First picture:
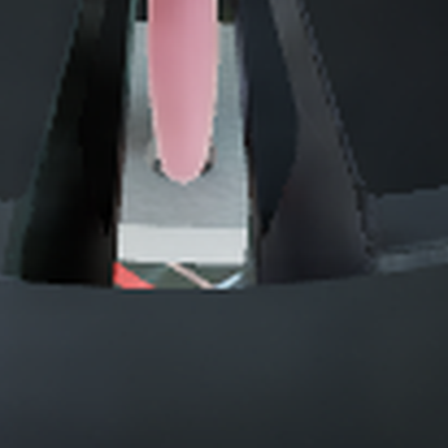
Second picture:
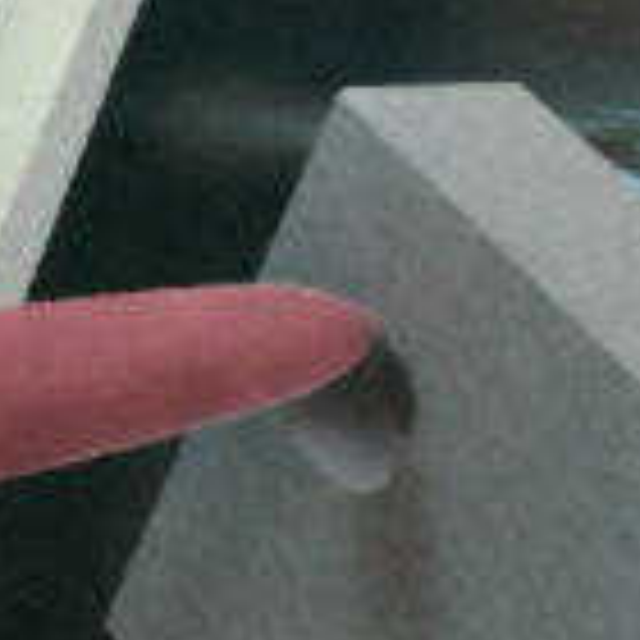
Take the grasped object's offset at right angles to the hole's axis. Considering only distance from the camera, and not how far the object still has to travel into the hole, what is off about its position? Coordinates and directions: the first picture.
It is too close to the camera
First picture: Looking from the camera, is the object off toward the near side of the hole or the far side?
Near side
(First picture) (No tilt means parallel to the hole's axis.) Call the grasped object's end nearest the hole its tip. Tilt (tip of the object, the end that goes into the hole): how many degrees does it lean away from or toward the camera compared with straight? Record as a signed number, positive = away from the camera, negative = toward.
-3°
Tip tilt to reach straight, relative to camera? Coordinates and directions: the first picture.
3° away from the camera.
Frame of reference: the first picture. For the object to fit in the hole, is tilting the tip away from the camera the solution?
Yes
